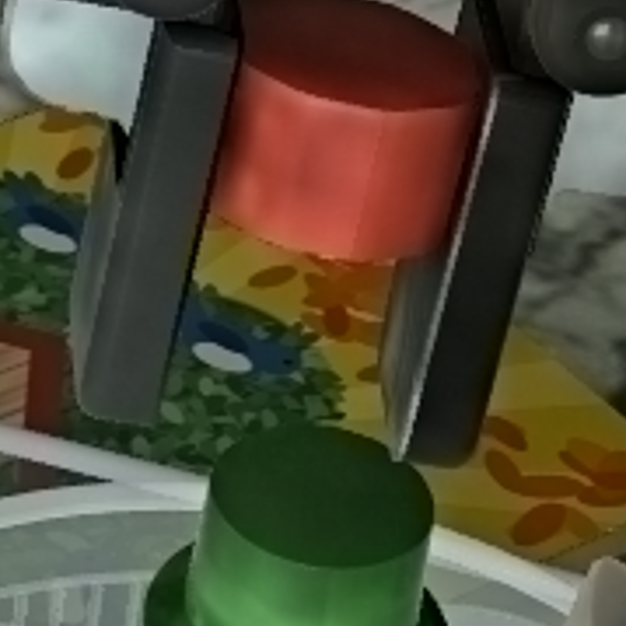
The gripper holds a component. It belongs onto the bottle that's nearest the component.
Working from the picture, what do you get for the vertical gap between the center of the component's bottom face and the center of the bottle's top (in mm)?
30 mm
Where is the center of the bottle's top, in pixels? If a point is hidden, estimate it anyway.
(322, 494)
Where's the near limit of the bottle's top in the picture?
(309, 567)
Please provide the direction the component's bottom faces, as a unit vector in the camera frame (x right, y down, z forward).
[-0.20, 0.87, 0.46]
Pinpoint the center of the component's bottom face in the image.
(315, 196)
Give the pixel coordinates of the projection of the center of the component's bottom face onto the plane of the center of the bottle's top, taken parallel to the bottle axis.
(268, 468)
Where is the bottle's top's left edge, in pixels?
(208, 473)
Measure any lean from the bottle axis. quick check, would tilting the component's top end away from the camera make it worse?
yes
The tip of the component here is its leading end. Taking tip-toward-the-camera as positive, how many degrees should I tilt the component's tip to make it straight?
-9.4 degrees
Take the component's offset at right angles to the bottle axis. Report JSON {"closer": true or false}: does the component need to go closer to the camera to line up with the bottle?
{"closer": true}
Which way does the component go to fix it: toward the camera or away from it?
Toward the camera, 2 mm.
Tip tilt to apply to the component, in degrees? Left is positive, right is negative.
-3.7°
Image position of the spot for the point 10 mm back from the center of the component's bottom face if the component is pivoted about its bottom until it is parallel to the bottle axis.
(332, 100)
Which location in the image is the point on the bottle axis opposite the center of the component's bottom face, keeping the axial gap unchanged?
(372, 223)
